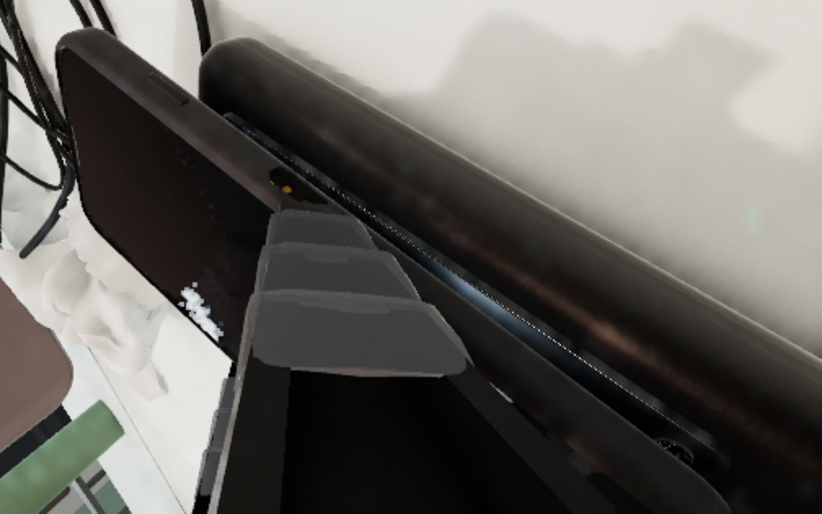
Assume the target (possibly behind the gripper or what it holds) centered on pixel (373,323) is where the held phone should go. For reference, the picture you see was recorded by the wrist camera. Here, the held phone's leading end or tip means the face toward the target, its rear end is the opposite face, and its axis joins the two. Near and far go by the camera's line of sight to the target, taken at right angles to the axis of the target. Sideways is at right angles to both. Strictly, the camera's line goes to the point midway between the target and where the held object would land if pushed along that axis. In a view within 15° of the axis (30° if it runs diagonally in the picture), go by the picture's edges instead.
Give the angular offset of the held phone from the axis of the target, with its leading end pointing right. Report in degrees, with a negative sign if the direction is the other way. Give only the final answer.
-3

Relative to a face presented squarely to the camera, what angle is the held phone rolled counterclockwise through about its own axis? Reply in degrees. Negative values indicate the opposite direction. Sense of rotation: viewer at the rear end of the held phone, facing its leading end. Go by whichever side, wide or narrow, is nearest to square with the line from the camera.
9

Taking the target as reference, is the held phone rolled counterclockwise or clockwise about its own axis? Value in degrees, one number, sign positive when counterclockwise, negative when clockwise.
-6

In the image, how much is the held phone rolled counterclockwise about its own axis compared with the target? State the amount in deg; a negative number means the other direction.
-6

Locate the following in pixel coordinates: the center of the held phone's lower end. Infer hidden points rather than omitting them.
(298, 294)

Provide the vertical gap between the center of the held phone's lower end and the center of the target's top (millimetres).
7 mm

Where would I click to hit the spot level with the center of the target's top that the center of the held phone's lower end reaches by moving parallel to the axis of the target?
(314, 279)
